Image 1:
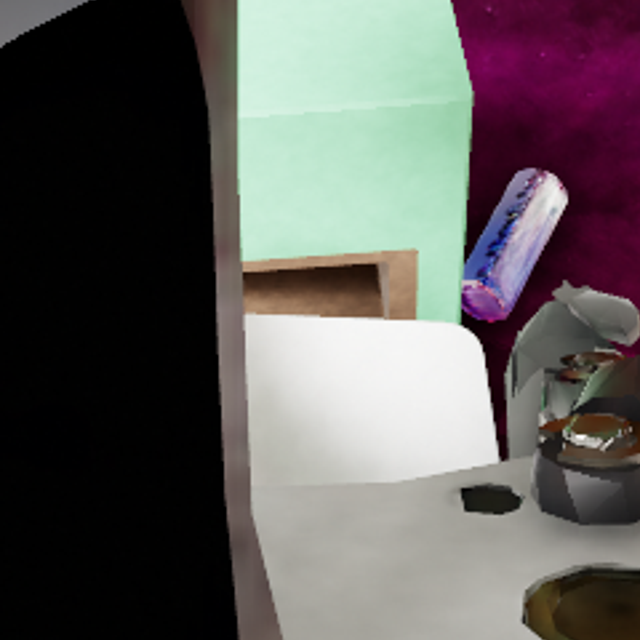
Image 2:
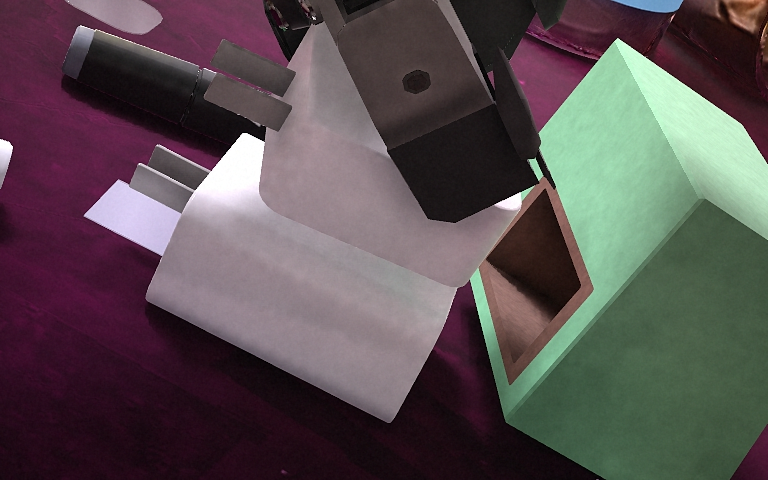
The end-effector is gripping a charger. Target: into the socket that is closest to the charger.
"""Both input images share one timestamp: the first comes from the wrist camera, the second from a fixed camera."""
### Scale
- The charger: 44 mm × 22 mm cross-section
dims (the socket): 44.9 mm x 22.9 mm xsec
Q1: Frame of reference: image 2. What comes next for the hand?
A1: Swing the charger's back end 8 degrees up in the image and 4 degrees toward the camera, pivoting on its leading end. Twist it 10 degrees counterclockwise, as seen from its back end. Move the charger 9.9 mm down in the image and 14.6 mm away from the camera. Then guide it straight in.
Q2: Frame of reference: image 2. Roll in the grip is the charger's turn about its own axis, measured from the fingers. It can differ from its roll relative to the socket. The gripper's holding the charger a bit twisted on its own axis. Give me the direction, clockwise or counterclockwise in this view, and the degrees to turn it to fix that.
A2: Counterclockwise, 11°
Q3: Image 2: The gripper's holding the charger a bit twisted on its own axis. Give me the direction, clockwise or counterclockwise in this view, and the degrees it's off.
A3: Clockwise, 11°
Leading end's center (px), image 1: [327, 357]
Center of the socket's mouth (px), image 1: [264, 317]
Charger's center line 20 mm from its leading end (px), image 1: [333, 468]
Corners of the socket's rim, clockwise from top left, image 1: [130, 280], [388, 261], [389, 351], [150, 368]
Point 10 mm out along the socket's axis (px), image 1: [265, 357]
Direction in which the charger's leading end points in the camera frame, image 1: [-0.03, -0.82, 0.57]
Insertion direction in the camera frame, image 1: [-0.04, -0.73, 0.68]
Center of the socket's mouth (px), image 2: [530, 272]
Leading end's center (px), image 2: [491, 193]
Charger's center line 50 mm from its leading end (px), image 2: [273, 95]
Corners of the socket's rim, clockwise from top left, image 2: [545, 187], [581, 286], [513, 364], [485, 259]
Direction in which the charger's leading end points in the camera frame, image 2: [0.88, 0.38, 0.28]
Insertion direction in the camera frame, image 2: [0.81, 0.48, 0.34]
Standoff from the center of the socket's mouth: 23.9 mm
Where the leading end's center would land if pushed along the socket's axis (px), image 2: [579, 248]
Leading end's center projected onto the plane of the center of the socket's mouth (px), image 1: [319, 254]
